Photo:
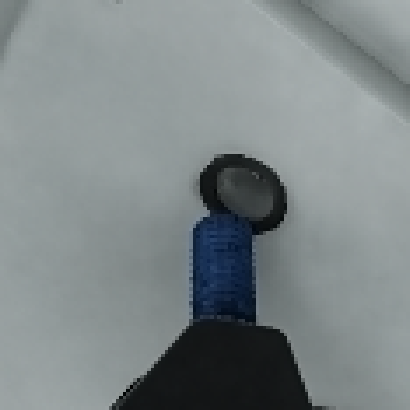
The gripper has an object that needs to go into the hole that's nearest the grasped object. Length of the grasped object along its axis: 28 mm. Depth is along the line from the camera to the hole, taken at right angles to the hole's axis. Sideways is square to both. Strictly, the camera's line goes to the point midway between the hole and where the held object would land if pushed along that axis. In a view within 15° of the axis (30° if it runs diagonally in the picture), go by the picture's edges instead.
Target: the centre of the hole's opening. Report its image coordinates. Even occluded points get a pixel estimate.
[243, 195]
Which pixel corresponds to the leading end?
[222, 231]
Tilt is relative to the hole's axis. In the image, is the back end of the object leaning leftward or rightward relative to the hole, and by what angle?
Rightward, 26°
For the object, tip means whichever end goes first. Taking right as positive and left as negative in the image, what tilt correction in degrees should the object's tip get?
26°
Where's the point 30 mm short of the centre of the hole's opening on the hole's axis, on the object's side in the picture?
[136, 336]
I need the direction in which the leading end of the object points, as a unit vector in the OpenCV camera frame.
[-0.04, -0.75, 0.66]
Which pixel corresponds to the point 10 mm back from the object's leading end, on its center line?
[220, 291]
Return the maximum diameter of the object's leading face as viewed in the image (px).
61
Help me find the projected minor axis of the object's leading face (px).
39
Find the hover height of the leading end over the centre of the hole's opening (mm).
3.3
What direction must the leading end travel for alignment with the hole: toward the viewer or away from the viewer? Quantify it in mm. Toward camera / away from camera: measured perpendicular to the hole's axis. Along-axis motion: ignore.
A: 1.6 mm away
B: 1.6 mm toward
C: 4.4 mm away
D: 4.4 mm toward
D
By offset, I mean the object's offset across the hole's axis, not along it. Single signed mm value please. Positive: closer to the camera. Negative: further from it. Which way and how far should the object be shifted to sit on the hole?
4.4
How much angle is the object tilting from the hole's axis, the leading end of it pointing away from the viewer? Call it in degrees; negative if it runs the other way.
0
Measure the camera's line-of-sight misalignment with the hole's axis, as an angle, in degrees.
41
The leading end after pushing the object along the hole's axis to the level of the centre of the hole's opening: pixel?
[232, 217]
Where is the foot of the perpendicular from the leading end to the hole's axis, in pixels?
[232, 208]
